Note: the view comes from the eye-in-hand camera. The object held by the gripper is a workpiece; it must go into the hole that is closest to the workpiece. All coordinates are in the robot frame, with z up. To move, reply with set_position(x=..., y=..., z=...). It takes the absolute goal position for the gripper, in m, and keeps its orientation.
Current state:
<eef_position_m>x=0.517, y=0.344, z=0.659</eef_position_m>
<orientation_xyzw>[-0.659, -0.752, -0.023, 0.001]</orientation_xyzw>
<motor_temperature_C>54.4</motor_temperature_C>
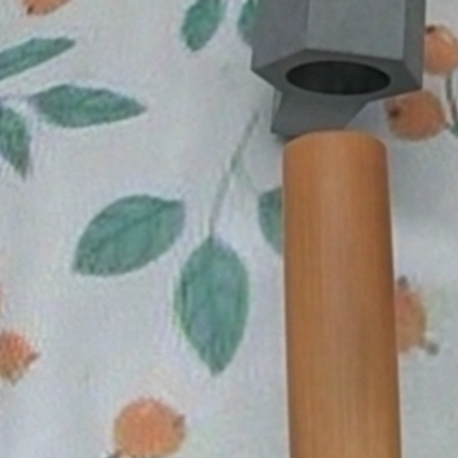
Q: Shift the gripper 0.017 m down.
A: set_position(x=0.517, y=0.344, z=0.642)
